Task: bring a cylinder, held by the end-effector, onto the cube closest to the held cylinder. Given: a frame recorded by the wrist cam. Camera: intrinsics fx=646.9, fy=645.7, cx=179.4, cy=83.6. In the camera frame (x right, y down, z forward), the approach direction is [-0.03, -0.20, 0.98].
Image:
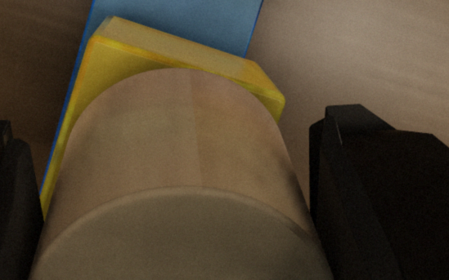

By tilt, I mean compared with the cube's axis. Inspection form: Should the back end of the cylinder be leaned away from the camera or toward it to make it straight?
The back end should be leaned 10.4° toward the camera.
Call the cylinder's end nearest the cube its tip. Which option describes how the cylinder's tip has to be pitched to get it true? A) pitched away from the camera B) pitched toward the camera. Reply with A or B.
A
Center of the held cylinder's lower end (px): (175, 168)
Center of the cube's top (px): (158, 161)
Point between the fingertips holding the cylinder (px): (175, 194)
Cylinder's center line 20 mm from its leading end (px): (179, 260)
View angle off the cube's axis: 18.4°
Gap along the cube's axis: 3.8 mm
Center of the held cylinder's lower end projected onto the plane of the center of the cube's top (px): (175, 159)
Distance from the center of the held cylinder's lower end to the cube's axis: 2.4 mm
